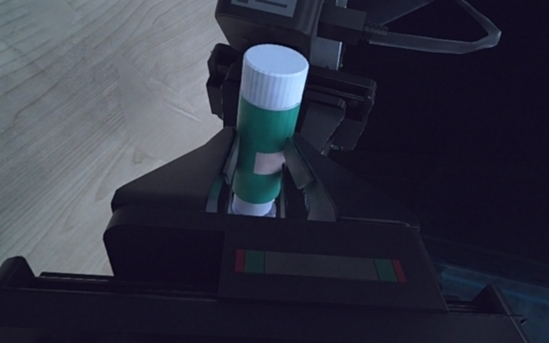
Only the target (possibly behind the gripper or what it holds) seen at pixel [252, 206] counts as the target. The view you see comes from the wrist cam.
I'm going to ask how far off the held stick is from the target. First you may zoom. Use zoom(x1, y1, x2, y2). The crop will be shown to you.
zoom(130, 90, 310, 270)
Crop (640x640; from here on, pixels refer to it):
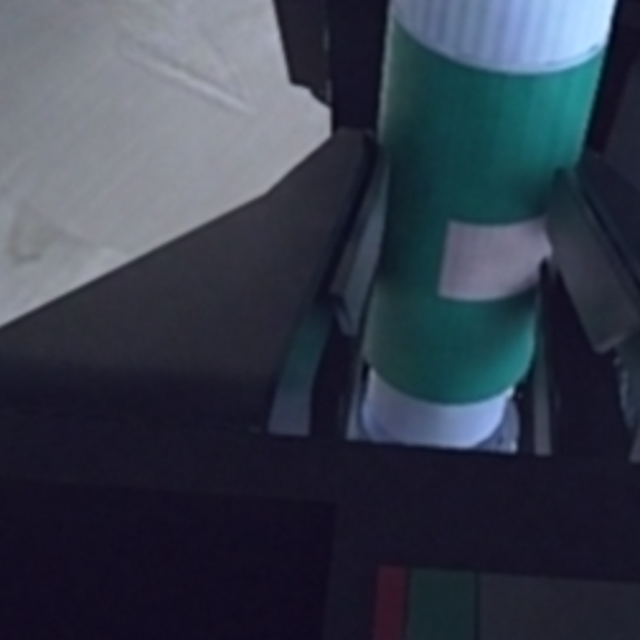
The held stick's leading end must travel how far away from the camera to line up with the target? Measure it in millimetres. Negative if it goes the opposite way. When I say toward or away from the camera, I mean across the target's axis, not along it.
-1.8
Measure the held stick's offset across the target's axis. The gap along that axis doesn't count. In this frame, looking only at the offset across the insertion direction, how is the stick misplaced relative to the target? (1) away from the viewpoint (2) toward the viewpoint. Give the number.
1
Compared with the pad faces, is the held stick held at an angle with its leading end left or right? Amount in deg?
Left, 1°
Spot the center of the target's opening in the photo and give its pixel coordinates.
(435, 414)
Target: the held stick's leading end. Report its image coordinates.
(437, 397)
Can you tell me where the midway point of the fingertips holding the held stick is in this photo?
(465, 194)
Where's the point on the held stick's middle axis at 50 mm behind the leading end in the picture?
(482, 124)
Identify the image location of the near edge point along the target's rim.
(425, 472)
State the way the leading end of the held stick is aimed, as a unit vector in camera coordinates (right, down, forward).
[-0.15, 0.71, 0.69]
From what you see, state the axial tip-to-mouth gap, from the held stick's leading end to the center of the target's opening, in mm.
1.8 mm
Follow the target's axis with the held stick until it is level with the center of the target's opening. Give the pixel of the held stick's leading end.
(435, 404)
